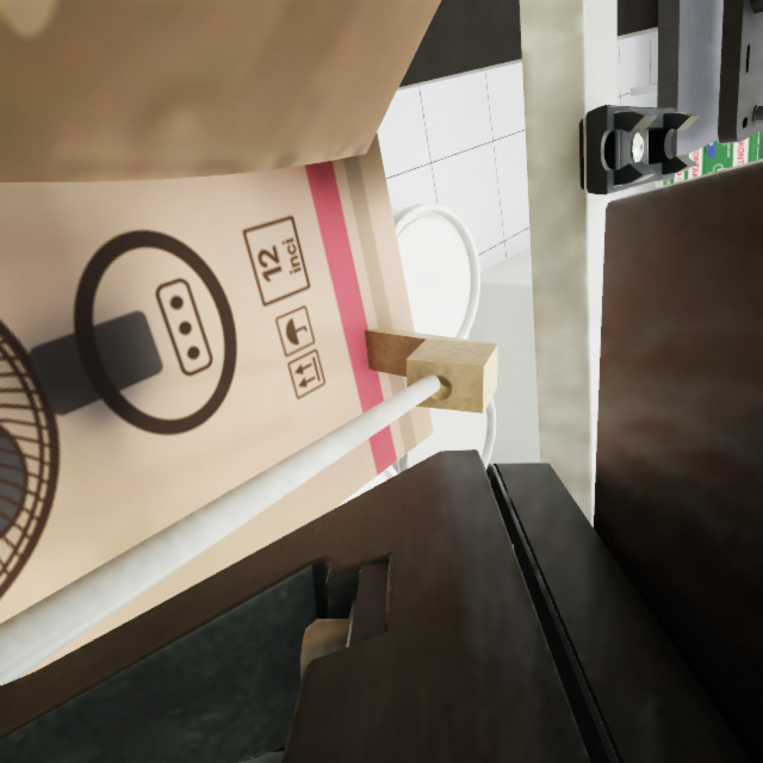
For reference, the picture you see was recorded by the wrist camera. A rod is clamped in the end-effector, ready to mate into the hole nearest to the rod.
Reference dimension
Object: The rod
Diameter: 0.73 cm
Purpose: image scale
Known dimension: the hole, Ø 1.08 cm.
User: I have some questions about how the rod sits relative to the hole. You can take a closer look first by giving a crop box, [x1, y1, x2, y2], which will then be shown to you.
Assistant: [360, 330, 480, 450]
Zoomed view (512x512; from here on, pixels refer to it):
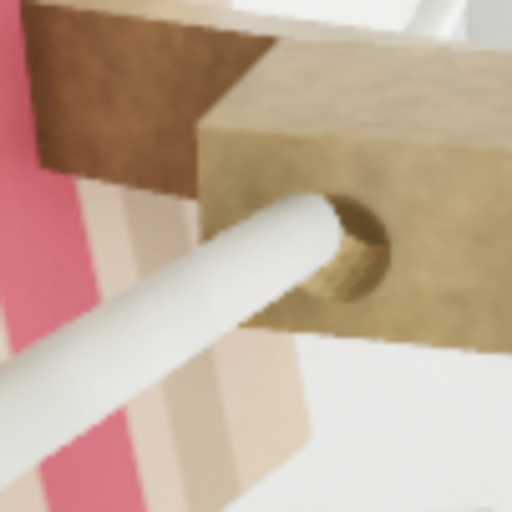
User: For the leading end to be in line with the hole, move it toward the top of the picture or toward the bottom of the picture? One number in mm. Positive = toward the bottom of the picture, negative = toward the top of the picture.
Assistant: +2
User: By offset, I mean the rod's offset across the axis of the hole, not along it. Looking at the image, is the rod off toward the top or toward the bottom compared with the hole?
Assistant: It's off toward the top of the image.
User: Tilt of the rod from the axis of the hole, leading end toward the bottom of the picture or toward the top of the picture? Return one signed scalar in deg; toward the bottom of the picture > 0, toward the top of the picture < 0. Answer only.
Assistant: +9
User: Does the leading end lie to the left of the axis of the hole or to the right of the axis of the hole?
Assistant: Left
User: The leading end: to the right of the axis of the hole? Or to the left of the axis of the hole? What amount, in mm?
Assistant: Left, 2 mm
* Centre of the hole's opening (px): (335, 248)
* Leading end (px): (303, 231)
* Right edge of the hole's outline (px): (391, 256)
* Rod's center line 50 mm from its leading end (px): (97, 362)
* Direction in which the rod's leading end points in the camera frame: [0.39, -0.19, 0.90]
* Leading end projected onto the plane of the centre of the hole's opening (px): (311, 221)
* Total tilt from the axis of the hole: 9°
